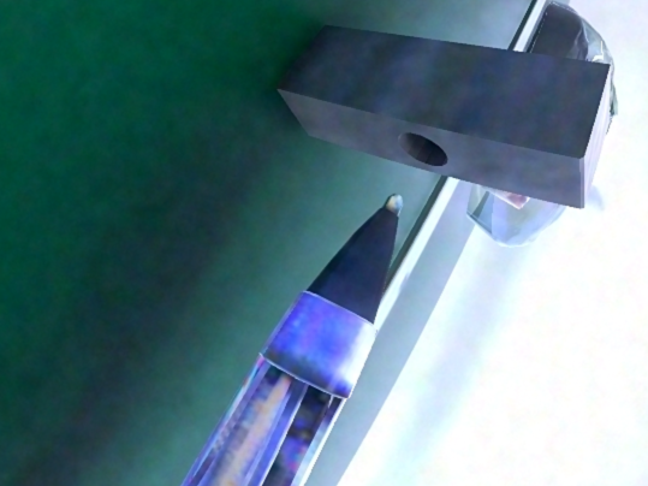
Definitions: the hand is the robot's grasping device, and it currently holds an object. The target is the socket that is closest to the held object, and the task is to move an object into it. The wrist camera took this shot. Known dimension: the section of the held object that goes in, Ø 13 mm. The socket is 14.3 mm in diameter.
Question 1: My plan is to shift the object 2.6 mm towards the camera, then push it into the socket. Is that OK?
Yes. It's already straight, so go ahead.
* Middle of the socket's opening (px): (422, 150)
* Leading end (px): (397, 196)
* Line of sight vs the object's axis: 69°
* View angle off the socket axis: 65°
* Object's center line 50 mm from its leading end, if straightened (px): (299, 369)
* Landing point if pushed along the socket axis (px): (421, 153)
